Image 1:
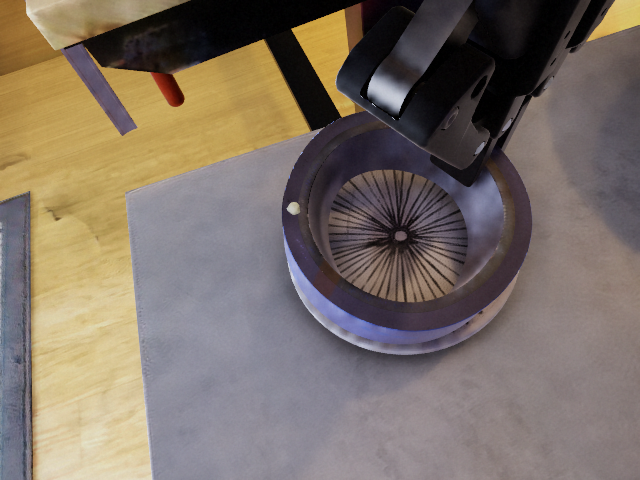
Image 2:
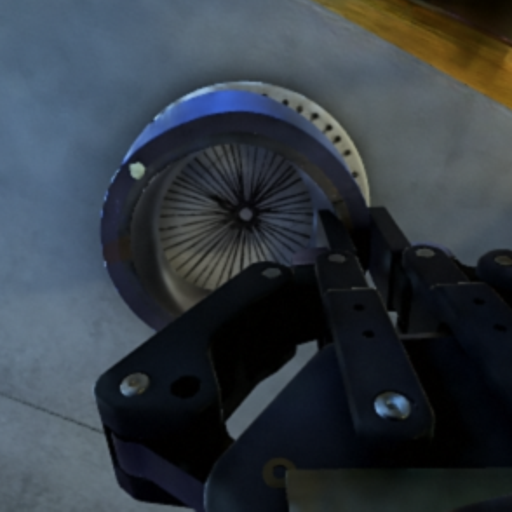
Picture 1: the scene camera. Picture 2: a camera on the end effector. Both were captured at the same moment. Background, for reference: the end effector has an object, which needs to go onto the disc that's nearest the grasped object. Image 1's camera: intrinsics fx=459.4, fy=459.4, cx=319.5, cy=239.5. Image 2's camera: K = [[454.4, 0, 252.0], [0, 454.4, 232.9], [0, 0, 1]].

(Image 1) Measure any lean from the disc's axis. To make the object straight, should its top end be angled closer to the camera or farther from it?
It should be angled farther from the camera.
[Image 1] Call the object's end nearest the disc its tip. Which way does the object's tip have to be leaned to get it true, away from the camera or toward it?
Toward
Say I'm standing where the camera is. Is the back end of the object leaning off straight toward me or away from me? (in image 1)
Toward
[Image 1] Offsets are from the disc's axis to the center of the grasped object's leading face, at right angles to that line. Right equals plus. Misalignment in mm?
-2.4 mm
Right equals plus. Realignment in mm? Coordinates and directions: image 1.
2.4 mm
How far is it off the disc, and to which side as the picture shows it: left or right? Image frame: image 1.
2.4 mm to the left
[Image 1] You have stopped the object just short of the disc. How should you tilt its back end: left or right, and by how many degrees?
Left, 6°
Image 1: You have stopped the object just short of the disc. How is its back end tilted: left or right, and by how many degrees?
Right, 6°
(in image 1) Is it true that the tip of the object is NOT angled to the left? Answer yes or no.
no
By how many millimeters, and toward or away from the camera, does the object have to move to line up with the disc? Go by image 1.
1.7 mm away from the camera.
